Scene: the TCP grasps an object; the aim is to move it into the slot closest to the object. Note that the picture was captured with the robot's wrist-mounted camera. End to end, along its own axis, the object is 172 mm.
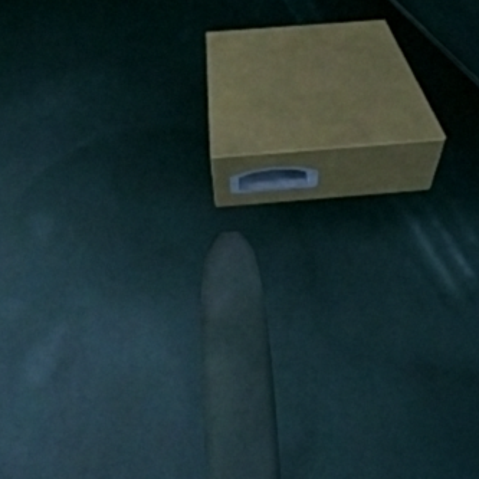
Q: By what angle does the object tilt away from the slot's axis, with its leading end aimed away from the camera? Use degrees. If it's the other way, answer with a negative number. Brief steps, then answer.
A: If it were straight, the object would be seen about 59° from end-on
It's seen about 49° from end-on
Its back end leans 59 - 49 = 10° towards the camera, so its leading end points away from the camera
So: 10
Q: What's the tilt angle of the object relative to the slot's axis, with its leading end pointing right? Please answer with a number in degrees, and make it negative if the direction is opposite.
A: 0
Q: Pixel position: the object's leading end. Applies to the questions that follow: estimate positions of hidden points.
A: [228, 235]
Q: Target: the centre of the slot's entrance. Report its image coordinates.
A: [274, 178]
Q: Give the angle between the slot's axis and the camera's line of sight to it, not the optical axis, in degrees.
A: 54°
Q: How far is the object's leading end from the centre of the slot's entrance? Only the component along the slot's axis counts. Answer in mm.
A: 10.4 mm
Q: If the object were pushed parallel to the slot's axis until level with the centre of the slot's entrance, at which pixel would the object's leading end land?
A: [225, 189]
